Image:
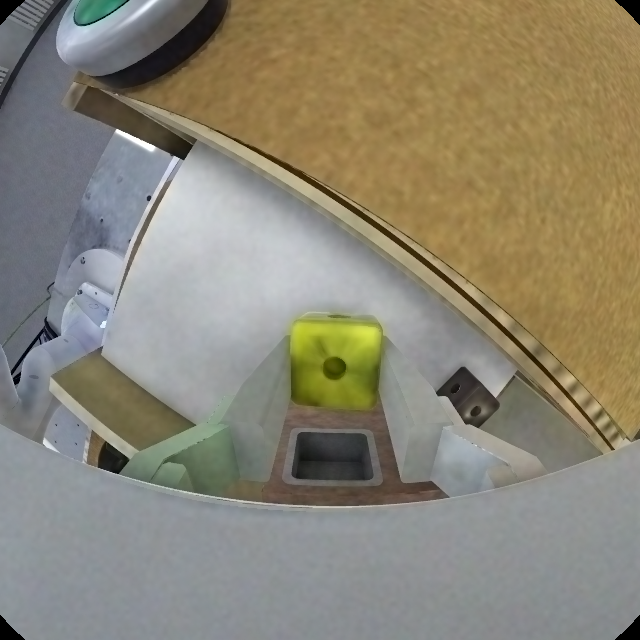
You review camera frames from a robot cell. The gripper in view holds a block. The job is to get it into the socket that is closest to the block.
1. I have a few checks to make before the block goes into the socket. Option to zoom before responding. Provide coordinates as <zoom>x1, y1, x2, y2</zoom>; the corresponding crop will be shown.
<zoom>170, 260, 450, 540</zoom>
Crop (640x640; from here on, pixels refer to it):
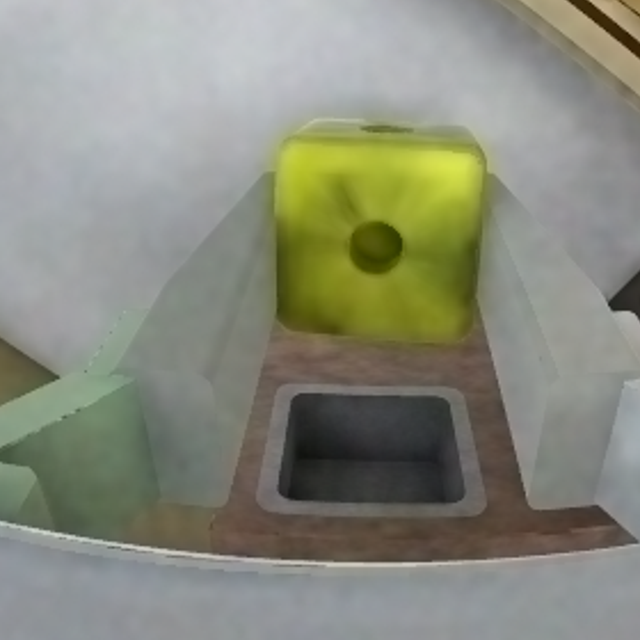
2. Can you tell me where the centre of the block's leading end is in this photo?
(377, 308)
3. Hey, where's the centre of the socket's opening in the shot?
(371, 444)
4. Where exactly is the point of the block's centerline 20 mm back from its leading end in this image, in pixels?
(383, 208)
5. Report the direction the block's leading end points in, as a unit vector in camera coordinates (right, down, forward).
[-0.04, 0.99, 0.14]
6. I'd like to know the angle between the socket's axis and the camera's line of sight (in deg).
50
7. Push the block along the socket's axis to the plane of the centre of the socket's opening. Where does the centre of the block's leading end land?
(370, 435)
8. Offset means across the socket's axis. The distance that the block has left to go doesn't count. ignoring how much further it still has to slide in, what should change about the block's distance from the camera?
make it closer
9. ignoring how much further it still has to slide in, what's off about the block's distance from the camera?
it's too far
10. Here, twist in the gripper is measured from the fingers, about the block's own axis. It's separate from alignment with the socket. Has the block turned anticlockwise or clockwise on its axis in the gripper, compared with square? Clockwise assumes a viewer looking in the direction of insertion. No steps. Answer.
clockwise
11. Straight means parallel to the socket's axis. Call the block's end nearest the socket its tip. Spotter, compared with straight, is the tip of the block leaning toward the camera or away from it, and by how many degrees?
Toward the camera, 6°
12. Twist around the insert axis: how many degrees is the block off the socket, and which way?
5°, clockwise
